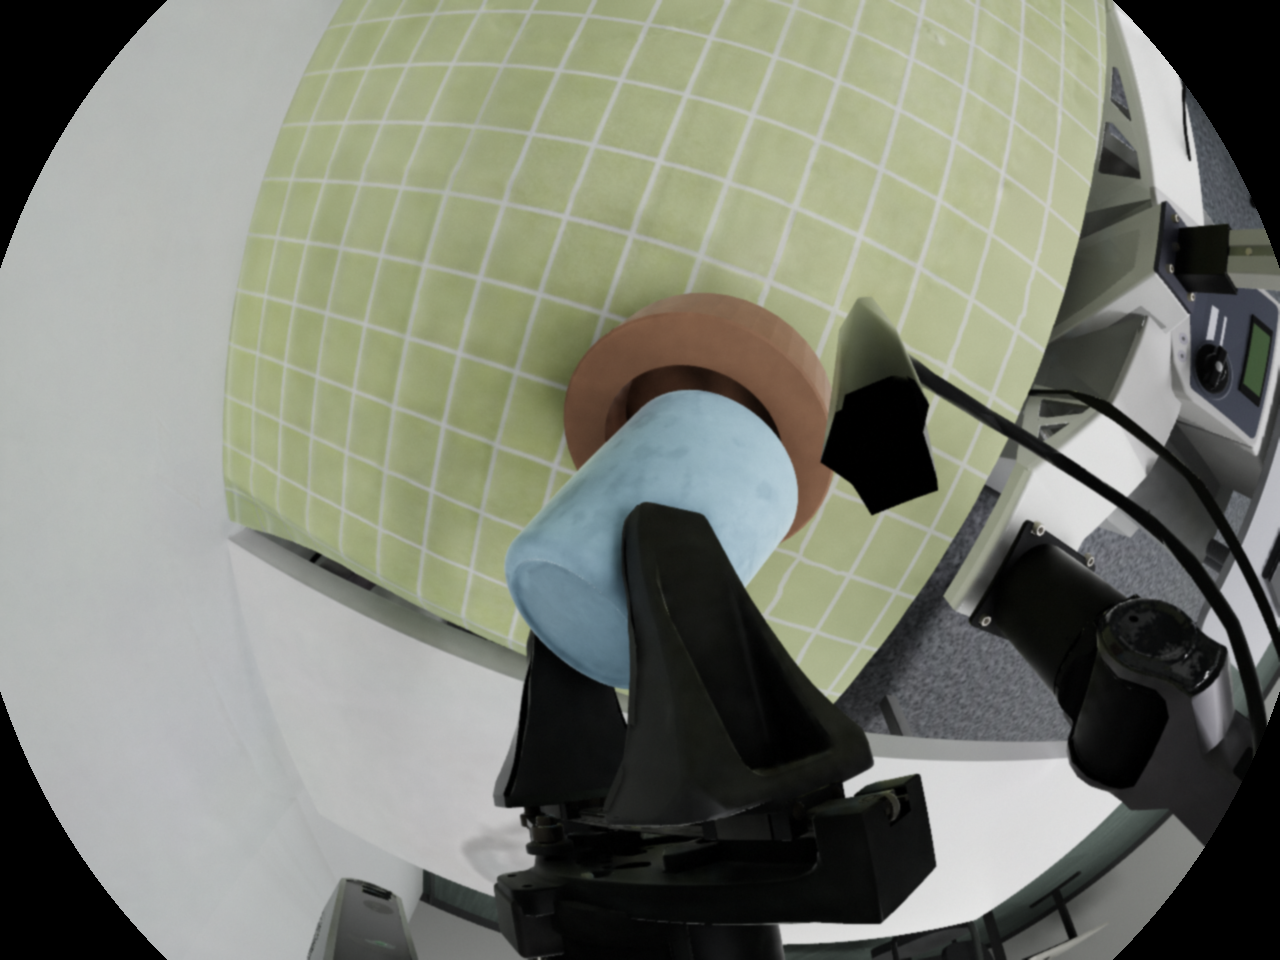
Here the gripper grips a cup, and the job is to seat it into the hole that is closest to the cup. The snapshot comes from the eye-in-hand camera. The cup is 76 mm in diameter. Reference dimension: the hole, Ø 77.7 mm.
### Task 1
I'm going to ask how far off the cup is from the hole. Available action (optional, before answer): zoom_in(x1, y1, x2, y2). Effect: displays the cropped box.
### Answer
zoom_in(480, 250, 960, 730)
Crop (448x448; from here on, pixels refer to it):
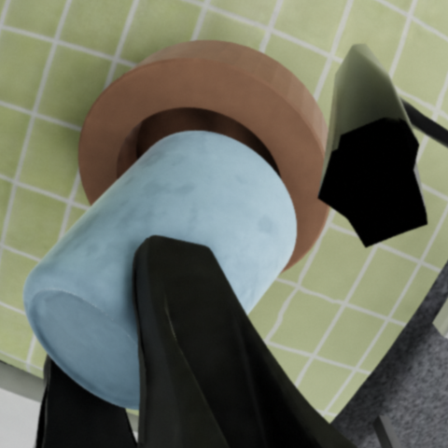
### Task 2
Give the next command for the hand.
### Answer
Tilt the cup's back end 11 deg right, pivoting on its leading end. Move the cup 10.3 mm left. Then guide it straight in.
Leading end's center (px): [209, 216]
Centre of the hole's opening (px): [196, 189]
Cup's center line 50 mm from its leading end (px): [145, 287]
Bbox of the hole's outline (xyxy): [116, 107, 282, 256]
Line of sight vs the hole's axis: 36 deg
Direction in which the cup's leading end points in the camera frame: [0.53, -0.48, 0.70]
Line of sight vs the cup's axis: 40 deg
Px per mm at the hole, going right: 2.2
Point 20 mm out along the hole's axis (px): [182, 214]
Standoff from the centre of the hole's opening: 13.8 mm
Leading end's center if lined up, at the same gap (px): [187, 206]
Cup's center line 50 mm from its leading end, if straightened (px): [172, 300]
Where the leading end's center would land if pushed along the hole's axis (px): [217, 198]
